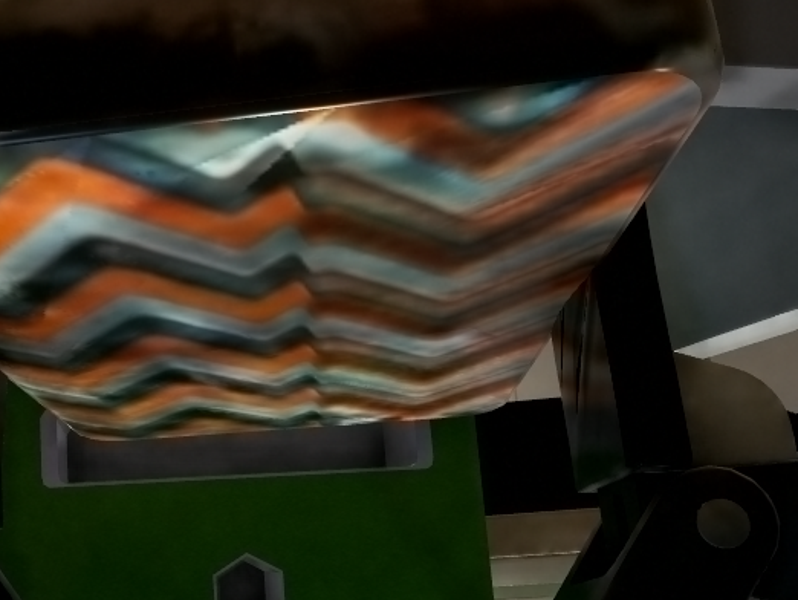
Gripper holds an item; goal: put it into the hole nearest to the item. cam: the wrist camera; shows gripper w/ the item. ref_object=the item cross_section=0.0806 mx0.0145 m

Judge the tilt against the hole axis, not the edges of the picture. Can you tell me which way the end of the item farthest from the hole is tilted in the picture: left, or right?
Left

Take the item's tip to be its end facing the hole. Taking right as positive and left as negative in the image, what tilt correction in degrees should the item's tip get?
-13°

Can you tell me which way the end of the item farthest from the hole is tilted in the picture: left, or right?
Left

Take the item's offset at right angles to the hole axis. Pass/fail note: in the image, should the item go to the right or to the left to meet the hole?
To the left

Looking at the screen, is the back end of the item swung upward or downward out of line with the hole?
upward

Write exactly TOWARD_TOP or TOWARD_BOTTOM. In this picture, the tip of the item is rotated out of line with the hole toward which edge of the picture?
TOWARD_BOTTOM

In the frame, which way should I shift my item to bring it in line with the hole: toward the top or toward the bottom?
bottom

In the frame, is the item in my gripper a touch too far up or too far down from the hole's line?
up

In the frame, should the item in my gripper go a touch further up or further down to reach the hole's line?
down
